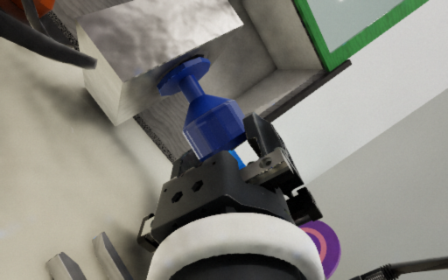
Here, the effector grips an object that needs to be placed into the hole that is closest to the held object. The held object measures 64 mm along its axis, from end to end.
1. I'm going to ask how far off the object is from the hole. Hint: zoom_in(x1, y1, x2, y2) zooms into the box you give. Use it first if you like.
zoom_in(110, 0, 290, 180)
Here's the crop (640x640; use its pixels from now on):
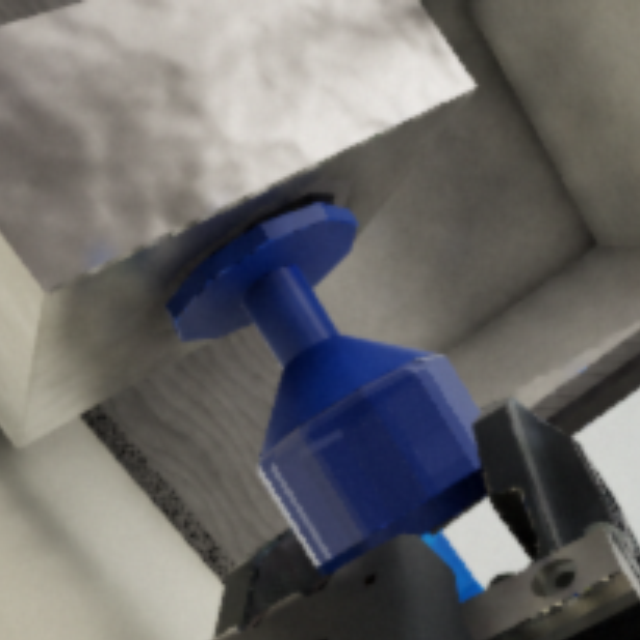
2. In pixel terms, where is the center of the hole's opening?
[251, 258]
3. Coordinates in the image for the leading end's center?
[259, 267]
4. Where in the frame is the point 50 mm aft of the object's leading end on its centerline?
[386, 473]
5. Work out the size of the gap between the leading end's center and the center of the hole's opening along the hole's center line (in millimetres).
4.6 mm
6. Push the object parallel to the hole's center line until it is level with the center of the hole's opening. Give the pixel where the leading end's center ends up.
[245, 249]
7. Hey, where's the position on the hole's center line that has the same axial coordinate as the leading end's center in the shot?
[264, 275]
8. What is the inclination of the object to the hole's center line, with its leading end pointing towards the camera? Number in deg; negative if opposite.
-5.1
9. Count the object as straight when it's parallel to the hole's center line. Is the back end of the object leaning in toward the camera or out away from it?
toward
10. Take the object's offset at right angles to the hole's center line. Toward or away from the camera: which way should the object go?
Away from the camera
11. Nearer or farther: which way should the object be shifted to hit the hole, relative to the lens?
Farther
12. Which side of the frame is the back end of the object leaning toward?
Left
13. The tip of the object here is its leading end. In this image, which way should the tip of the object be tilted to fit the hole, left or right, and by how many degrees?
Left, 4.0 degrees
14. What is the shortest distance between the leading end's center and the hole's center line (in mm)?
8.7 mm
